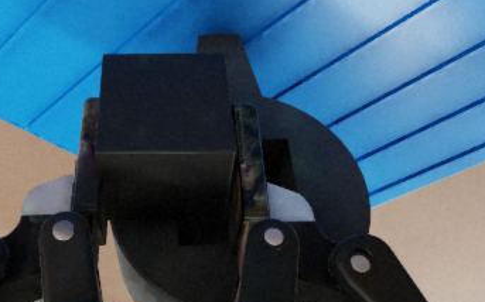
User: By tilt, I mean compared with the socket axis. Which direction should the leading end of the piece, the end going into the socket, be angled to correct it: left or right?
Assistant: right
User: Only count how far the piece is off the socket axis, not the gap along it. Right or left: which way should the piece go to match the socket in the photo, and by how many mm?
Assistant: Right, 23 mm
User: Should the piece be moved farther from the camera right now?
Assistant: No
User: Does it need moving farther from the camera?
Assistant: No.
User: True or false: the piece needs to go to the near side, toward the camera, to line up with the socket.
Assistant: True
